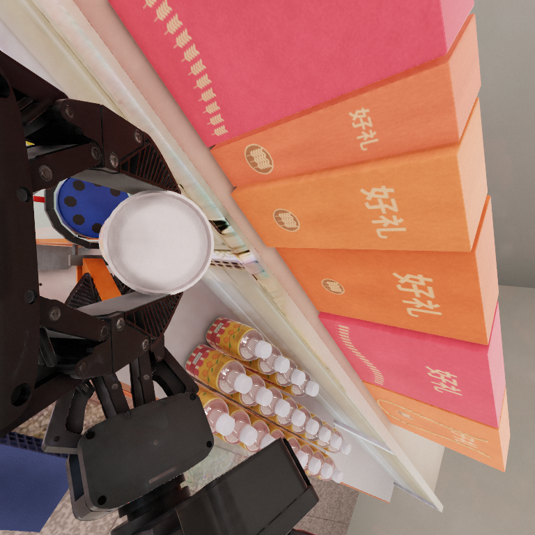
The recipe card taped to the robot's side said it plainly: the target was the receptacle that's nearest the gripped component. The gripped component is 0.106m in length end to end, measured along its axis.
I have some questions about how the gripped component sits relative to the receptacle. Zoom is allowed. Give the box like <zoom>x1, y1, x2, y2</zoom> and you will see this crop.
<zoom>0, 60, 320, 380</zoom>
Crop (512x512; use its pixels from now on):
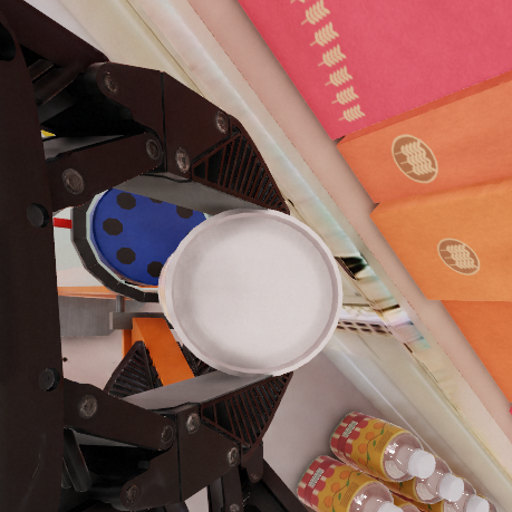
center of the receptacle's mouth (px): x=157, y=233
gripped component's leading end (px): x=221, y=291
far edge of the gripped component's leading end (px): x=276, y=283
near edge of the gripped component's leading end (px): x=159, y=301
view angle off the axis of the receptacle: 17 degrees
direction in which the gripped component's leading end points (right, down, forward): [-0.51, -0.08, 0.85]
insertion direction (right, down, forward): [-0.71, -0.07, 0.70]
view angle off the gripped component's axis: 7 degrees
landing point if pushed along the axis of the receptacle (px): x=200, y=291
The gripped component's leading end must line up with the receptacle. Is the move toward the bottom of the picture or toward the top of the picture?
up
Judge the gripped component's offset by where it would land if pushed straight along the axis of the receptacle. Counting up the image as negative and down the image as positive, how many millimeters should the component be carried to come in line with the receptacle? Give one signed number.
-35.3 mm
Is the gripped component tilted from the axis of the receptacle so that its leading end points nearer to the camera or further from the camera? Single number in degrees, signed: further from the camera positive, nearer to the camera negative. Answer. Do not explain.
14
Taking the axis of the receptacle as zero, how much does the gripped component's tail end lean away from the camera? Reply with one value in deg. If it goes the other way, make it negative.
-14
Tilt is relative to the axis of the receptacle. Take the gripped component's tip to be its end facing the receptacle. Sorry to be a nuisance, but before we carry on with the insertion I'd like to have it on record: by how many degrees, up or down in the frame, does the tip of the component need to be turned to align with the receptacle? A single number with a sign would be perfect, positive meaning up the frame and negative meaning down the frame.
+2°
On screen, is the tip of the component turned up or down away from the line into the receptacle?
down
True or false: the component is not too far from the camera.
False
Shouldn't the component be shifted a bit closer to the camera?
Yes
